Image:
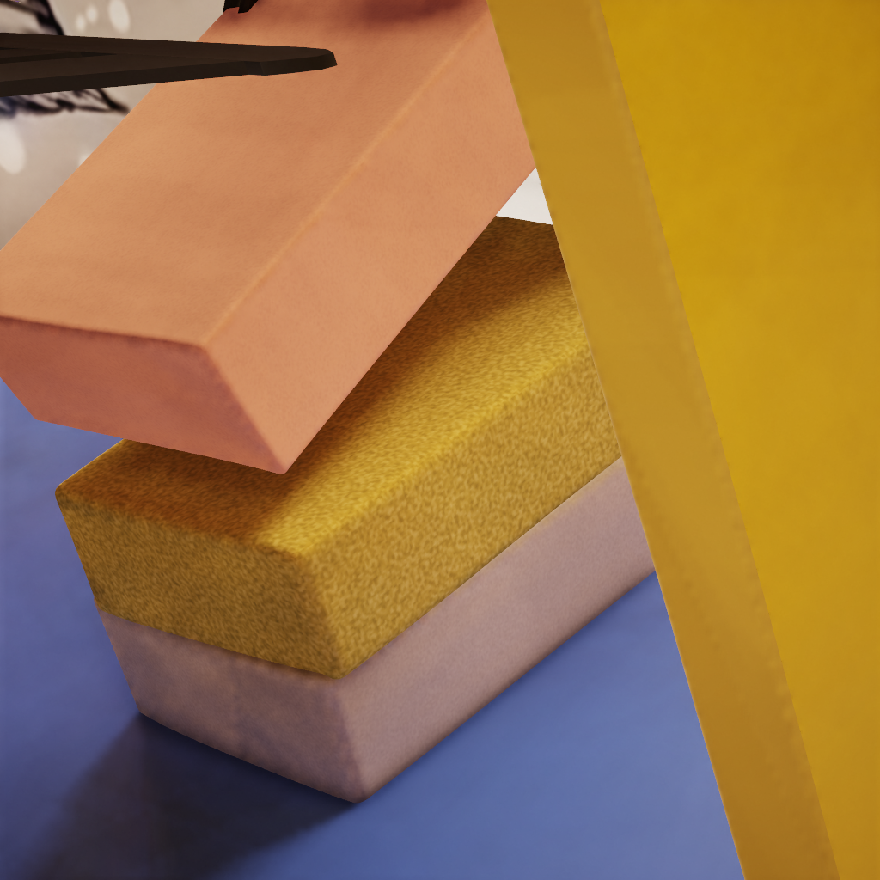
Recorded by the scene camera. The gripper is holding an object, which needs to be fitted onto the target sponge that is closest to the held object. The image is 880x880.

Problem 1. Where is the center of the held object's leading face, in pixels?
[318, 256]
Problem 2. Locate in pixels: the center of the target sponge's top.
[378, 358]
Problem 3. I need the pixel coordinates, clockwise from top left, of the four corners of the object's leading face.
[347, 75], [613, 80], [286, 476], [29, 429]
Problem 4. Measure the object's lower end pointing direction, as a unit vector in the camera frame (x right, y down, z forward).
[0.44, 0.71, 0.56]
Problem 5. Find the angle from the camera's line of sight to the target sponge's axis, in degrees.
66.7
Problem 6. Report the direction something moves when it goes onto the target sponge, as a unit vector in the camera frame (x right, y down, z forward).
[0.28, 0.86, 0.43]
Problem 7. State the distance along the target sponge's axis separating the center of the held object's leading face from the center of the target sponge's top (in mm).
20.6
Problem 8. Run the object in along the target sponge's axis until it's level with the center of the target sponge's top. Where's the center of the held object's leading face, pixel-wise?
[352, 357]
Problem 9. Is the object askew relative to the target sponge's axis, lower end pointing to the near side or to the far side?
far side
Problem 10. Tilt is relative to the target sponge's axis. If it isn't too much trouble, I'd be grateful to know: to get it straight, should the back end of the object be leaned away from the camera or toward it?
Away
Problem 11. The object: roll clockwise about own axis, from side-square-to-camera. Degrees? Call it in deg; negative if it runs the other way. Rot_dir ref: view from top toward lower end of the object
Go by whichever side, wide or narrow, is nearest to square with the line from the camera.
-32.4
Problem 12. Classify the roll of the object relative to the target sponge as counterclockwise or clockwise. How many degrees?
0.3 degrees counterclockwise
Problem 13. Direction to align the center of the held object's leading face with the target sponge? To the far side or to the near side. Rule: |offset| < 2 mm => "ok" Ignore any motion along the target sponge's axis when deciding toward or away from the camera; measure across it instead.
near side
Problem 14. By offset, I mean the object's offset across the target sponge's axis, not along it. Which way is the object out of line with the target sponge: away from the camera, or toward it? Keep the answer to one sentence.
It is out of line away from the camera.
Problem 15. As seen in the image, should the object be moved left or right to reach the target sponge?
Right
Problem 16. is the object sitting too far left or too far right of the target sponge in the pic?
too far left
